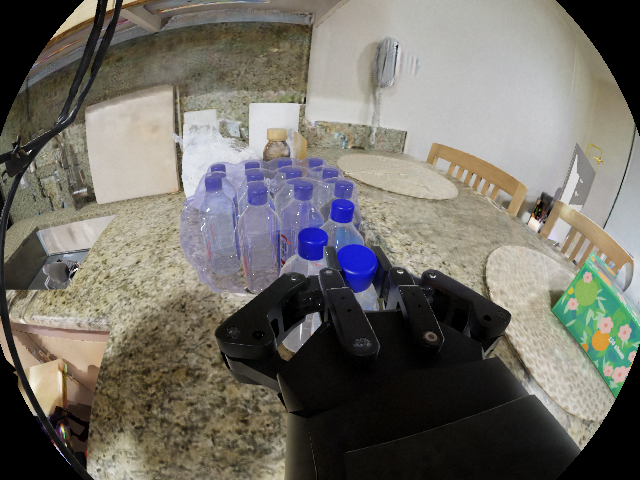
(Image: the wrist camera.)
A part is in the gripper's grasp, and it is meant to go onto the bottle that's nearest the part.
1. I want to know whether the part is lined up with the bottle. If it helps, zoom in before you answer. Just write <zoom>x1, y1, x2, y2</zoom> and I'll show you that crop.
<zoom>300, 220, 410, 330</zoom>
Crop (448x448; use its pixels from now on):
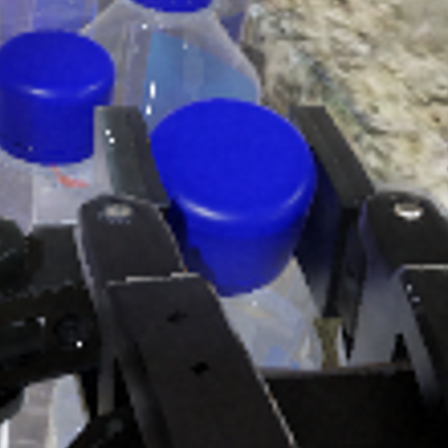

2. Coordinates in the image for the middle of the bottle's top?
(262, 276)

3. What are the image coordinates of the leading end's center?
(215, 228)

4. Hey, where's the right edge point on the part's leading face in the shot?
(295, 249)

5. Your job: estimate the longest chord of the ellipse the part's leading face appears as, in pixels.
164 px

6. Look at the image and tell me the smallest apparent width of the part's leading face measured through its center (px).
131 px

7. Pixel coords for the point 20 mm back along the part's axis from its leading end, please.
(232, 155)

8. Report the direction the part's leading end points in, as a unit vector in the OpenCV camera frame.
[-0.03, 0.71, 0.71]

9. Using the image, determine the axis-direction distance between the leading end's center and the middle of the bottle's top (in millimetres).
7 mm

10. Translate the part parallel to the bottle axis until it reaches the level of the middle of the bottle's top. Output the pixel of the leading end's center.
(208, 257)

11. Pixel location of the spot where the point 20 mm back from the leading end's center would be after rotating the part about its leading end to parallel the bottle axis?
(236, 139)

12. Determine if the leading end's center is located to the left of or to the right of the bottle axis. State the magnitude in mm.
left, 10 mm

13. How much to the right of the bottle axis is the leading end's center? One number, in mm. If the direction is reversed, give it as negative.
-10

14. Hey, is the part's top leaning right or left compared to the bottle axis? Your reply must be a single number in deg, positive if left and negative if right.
-0.1

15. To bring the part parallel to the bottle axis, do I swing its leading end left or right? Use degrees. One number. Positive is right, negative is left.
0.1

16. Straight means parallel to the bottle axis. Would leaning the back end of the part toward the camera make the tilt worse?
Yes

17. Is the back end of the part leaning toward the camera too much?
Yes
